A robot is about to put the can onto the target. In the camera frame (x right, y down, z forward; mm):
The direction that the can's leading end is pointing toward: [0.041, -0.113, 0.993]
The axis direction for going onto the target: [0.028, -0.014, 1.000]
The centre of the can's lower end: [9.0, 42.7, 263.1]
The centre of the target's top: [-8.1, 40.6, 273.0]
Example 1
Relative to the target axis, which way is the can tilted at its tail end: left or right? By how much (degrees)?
Left, 1°

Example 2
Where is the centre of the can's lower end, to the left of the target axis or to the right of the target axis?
Right

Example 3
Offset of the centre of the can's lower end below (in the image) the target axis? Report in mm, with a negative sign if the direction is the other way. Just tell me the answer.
2.0

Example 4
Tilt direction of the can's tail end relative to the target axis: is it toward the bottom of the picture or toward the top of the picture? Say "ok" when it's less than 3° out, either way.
Down
